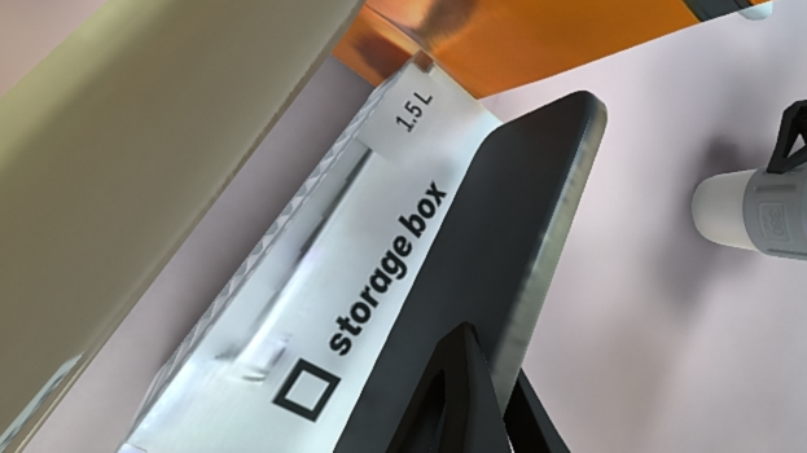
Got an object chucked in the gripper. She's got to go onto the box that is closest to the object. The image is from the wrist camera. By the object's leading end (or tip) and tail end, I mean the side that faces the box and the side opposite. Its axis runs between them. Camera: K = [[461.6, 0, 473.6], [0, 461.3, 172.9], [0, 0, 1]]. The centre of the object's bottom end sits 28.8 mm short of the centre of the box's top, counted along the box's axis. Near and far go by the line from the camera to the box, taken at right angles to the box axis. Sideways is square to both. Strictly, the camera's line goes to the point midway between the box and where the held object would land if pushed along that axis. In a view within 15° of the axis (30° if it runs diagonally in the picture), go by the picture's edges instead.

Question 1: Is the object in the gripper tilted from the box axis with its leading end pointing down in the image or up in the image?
Down
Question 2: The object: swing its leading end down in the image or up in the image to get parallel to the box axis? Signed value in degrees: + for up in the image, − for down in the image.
7
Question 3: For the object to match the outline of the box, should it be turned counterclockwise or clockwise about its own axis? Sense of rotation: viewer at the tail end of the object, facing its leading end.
Clockwise
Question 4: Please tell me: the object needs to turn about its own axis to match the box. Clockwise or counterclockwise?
Clockwise
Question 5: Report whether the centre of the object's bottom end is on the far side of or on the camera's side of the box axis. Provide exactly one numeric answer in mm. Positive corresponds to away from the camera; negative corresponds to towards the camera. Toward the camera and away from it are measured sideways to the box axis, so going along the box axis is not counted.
8.3
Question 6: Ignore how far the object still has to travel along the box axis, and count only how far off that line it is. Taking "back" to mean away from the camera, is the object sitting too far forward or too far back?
too far back
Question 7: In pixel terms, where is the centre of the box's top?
(379, 282)
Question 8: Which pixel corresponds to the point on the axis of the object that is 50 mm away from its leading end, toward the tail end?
(475, 309)
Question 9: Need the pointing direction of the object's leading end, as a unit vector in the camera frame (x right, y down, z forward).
[-0.49, 0.16, 0.86]
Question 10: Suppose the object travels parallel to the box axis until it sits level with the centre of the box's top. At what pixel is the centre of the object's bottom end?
(396, 286)
